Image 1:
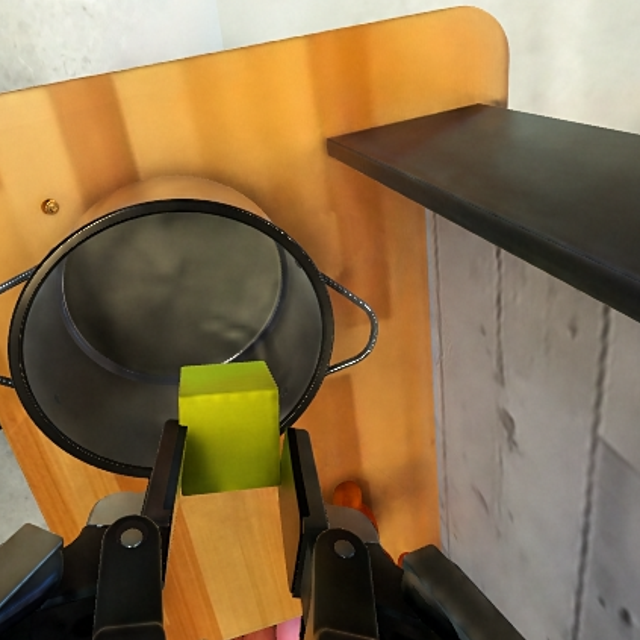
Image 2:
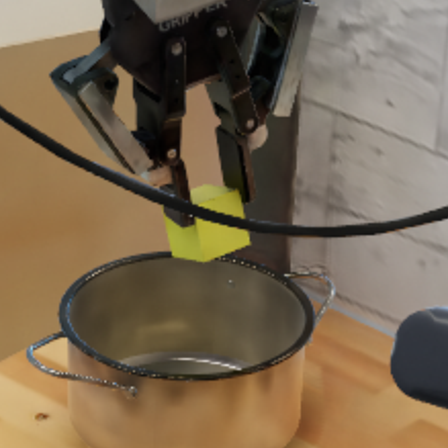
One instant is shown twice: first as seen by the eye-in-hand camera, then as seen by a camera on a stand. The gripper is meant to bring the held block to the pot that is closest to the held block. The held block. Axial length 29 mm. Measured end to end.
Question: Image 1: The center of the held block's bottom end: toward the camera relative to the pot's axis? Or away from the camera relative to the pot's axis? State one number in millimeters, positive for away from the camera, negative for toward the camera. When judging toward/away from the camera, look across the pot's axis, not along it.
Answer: 2
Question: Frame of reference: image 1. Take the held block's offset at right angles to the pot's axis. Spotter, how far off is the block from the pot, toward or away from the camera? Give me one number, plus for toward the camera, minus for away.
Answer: -2 mm
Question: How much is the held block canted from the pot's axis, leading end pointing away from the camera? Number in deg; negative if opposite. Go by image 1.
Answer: 19
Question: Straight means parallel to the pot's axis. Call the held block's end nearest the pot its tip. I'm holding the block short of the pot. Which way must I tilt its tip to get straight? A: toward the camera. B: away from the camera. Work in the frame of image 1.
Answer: A
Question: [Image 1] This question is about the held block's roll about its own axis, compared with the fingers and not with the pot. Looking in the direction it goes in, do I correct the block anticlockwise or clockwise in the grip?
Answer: clockwise
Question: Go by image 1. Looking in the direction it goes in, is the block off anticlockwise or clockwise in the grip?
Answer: anticlockwise
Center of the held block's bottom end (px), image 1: (224,404)
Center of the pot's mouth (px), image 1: (181,353)
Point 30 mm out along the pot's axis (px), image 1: (184,404)
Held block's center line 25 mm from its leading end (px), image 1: (229,435)
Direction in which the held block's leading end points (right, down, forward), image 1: [-0.14, 0.00, 0.99]
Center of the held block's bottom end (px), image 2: (211,250)
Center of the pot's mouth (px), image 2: (187,312)
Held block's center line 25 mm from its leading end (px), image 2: (201,203)
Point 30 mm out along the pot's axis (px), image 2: (188,260)
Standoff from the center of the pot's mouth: 31 mm
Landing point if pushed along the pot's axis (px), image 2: (209,305)
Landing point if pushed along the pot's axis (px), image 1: (215,352)
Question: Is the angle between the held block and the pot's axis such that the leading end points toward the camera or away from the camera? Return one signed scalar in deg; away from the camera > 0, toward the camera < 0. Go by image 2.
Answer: -14
